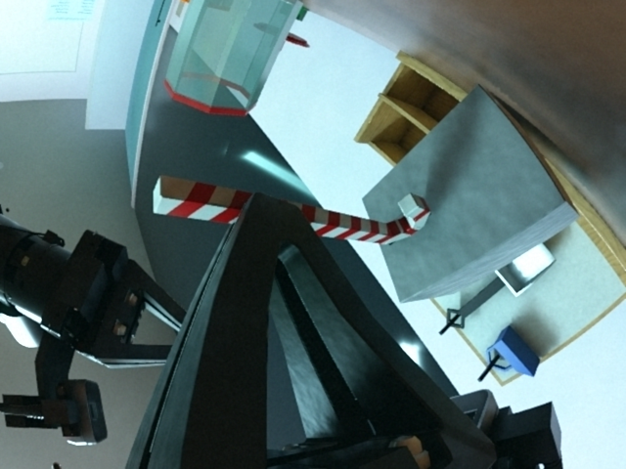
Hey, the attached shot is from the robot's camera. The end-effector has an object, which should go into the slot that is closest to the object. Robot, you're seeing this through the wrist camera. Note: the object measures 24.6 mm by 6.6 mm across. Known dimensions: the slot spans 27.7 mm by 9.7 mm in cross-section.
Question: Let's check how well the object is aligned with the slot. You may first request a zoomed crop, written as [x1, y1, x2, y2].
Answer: [180, 10, 530, 360]
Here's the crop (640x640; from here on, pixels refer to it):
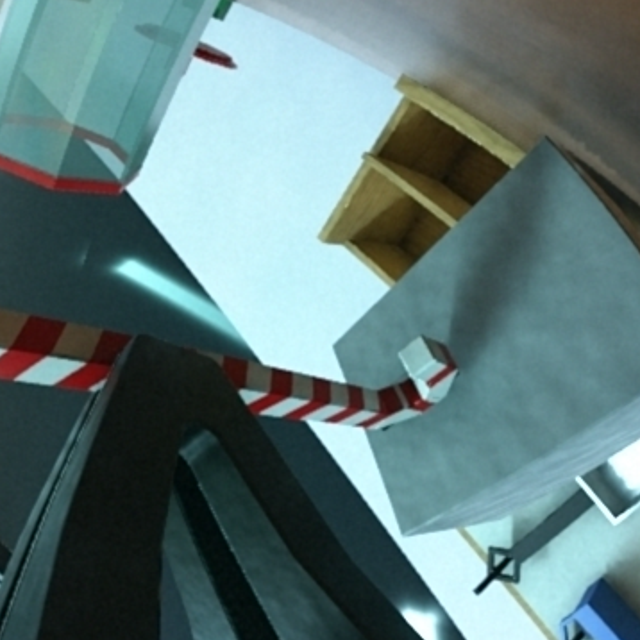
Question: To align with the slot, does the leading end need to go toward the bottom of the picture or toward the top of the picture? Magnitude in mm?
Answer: Up, 0.8 mm
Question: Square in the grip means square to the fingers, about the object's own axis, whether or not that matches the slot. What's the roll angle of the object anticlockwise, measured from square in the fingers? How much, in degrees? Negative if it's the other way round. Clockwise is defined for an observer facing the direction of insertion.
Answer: 2
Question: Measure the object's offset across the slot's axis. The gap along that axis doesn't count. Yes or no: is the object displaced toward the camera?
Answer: Yes
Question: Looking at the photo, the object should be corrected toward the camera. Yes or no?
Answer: No
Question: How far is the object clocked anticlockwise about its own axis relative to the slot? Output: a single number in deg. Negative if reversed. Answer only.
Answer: 3
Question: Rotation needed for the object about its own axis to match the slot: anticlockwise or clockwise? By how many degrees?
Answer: Clockwise, 3°
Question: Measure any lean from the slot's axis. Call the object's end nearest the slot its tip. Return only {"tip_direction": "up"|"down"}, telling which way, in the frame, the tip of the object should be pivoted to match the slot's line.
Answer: {"tip_direction": "up"}
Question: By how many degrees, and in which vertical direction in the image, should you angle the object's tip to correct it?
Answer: 4° up
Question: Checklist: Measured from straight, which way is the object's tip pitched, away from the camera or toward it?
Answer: The tip is pitched 9° away from the camera.
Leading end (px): (427, 393)
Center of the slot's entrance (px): (412, 387)
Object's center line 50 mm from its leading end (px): (276, 354)
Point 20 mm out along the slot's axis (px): (356, 380)
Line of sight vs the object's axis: 29°
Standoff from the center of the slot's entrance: 5.7 mm
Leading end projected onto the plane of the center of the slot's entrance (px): (441, 395)
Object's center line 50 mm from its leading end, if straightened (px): (245, 371)
